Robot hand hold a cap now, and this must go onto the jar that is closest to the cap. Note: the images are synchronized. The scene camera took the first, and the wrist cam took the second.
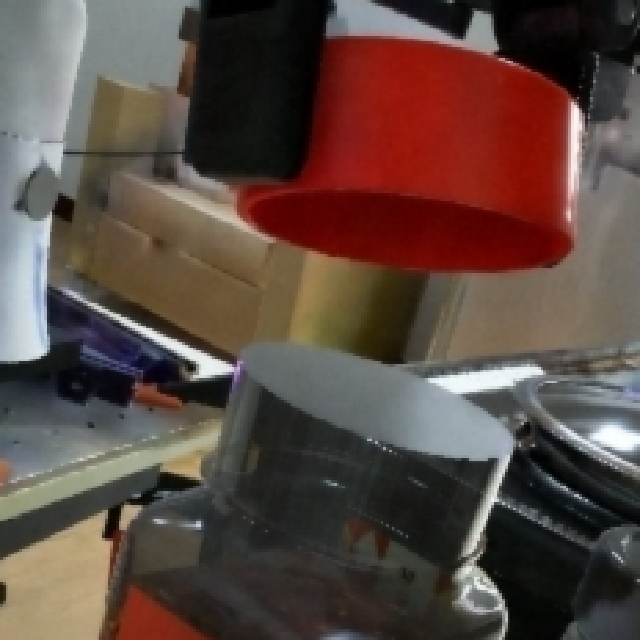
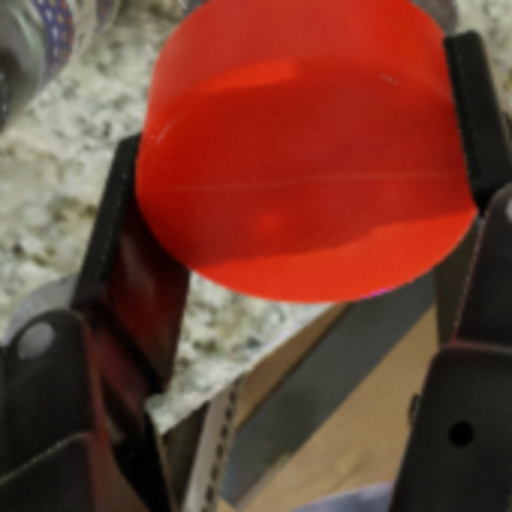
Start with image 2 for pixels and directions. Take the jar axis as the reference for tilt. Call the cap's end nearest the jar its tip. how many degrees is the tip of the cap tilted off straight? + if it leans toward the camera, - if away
+20.9°
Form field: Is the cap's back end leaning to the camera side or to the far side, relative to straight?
The back end leans 20.9° to the far side.
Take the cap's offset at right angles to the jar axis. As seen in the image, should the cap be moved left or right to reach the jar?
Left
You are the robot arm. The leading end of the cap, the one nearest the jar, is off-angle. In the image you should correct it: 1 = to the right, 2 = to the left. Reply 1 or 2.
1
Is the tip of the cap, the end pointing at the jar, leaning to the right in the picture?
No
